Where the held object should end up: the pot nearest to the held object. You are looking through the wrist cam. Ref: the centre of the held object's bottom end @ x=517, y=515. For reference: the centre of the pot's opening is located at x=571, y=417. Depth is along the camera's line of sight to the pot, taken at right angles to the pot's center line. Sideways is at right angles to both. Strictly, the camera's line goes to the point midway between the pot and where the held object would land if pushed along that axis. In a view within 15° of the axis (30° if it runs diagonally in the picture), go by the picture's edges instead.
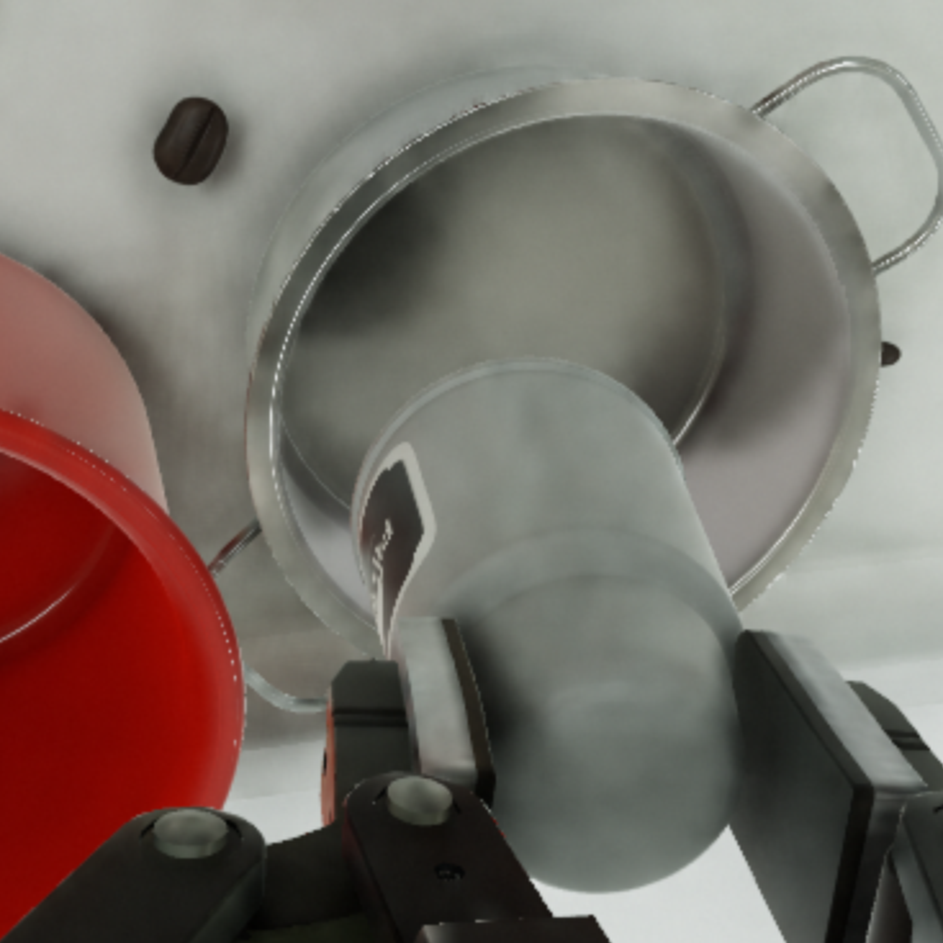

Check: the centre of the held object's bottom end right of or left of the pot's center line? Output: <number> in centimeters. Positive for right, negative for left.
-1.46

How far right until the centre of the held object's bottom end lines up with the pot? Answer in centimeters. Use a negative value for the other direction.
1.46

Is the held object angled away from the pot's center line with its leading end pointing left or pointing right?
right

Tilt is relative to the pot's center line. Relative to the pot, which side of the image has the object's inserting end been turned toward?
Right

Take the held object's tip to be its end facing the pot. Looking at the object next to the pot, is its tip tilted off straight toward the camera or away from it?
Its tip is tilted off away from the camera.

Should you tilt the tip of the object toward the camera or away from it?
toward

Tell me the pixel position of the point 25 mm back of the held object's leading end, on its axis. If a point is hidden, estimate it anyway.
x=544, y=593

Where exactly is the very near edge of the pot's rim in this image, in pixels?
x=405, y=180

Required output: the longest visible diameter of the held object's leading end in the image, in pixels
337

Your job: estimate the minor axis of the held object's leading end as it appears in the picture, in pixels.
303

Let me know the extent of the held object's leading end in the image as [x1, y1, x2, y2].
[351, 356, 684, 661]

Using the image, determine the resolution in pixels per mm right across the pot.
6.8

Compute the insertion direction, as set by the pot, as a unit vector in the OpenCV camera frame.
[-0.19, -0.48, 0.86]

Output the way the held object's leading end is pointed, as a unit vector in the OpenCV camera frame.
[-0.03, -0.42, 0.91]

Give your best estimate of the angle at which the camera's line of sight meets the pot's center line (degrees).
31

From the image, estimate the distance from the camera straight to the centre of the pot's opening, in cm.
23.6 cm

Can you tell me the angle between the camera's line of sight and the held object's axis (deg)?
25

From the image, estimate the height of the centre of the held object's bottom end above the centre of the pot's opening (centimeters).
1.70

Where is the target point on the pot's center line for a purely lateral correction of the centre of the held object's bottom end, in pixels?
x=610, y=465

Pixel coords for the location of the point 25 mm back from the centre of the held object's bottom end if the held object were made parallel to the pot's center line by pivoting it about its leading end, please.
x=575, y=604

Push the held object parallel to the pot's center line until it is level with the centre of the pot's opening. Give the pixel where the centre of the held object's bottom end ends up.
x=484, y=464

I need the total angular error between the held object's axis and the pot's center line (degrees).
10
